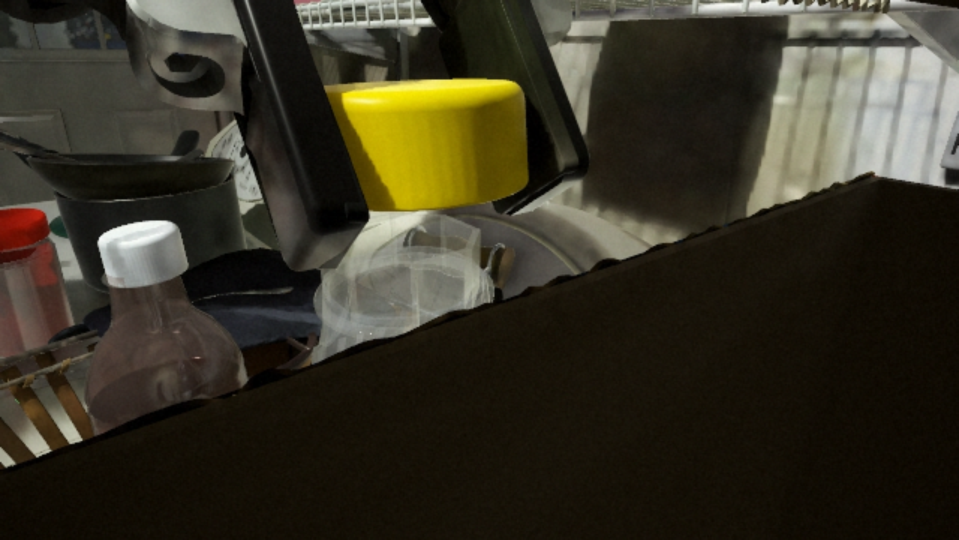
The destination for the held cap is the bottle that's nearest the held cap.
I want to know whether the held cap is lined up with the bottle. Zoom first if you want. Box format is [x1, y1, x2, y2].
[310, 10, 720, 420]
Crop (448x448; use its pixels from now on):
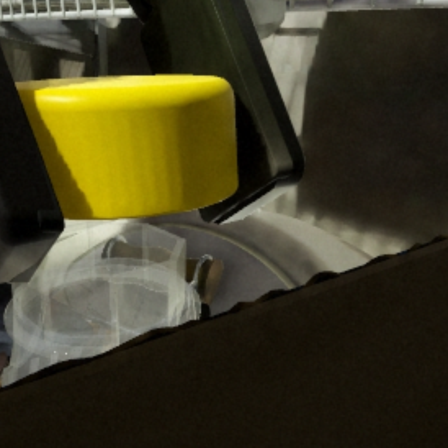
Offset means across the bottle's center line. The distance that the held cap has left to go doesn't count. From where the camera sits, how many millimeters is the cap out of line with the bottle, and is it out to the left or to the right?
3 mm, to the right
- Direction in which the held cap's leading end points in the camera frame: [0.04, 0.93, 0.35]
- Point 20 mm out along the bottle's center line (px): [93, 126]
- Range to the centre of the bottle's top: 10.5 cm
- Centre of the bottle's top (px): [100, 245]
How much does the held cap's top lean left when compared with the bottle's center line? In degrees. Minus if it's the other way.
2
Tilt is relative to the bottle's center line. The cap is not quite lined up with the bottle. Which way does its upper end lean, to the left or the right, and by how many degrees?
To the left, 2°
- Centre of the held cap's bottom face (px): [118, 191]
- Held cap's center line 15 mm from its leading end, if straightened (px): [114, 87]
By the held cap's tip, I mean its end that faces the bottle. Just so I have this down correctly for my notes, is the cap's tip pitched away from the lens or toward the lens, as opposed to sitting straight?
Toward
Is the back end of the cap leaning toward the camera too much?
No
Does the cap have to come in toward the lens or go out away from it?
out
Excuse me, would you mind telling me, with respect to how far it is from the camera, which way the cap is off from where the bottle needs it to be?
Too near the camera
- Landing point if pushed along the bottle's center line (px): [121, 264]
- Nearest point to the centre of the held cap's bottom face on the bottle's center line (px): [96, 178]
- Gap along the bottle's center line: 12 mm
